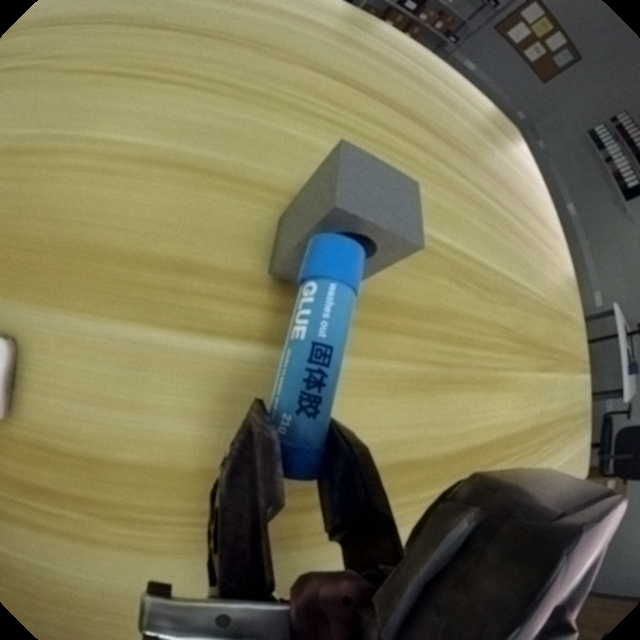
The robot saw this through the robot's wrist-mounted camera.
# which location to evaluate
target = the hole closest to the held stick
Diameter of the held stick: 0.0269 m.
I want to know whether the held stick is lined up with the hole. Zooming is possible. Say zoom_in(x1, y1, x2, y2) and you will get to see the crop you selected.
zoom_in(130, 130, 490, 490)
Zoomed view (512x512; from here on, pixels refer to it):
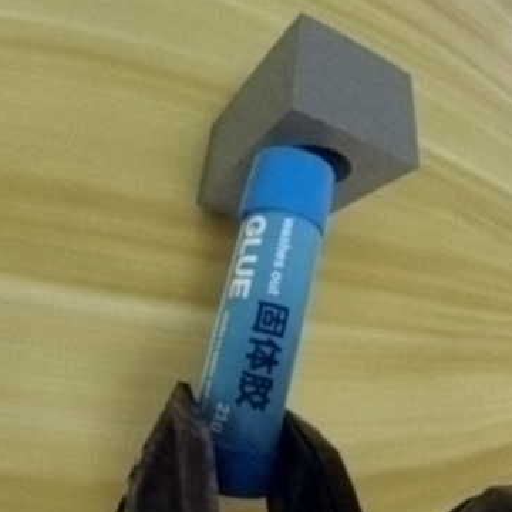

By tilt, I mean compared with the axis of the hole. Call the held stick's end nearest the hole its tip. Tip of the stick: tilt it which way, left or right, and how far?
7° to the left

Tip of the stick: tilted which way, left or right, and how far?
7° to the right
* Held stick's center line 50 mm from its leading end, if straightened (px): (279, 324)
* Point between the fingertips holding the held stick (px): (227, 396)
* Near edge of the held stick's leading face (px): (295, 147)
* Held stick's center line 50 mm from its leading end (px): (259, 320)

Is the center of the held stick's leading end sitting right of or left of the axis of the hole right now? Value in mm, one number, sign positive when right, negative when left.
-6

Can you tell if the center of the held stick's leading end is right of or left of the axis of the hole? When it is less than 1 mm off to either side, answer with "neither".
Left
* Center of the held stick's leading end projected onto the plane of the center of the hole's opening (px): (296, 143)

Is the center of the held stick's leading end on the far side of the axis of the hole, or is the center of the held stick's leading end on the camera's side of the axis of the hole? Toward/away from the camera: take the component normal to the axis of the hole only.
Camera's side

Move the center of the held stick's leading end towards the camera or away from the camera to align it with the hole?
Away
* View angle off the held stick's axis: 59 degrees
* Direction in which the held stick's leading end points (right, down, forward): [0.22, -0.93, 0.29]
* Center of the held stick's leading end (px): (294, 170)
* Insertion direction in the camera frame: [0.10, -0.95, 0.29]
